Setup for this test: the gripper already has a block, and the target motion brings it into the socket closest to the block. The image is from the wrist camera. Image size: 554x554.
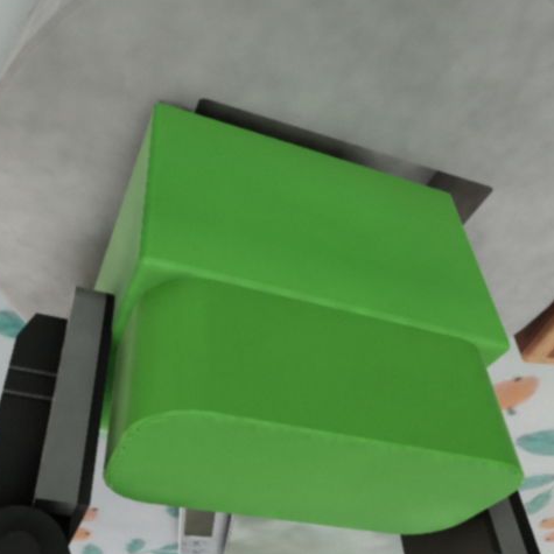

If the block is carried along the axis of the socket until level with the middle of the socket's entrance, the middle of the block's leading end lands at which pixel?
[250, 248]
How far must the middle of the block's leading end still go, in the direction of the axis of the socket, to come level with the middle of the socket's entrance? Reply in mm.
3.4 mm
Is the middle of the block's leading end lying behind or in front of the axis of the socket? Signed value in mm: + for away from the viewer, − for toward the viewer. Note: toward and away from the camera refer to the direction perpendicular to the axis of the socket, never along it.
-4.1
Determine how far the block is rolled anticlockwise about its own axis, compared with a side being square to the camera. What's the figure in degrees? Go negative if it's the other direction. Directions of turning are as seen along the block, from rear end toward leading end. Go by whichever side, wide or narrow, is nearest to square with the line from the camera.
-25
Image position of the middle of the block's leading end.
[251, 258]
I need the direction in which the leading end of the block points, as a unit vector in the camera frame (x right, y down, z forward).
[-0.02, -0.75, 0.66]
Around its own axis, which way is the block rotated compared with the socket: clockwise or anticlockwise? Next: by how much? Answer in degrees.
clockwise, 1°
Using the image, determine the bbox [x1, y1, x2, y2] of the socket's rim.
[121, 96, 495, 360]
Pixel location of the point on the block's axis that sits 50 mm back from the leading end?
[265, 470]
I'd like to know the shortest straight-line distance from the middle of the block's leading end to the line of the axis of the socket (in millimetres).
9.6 mm
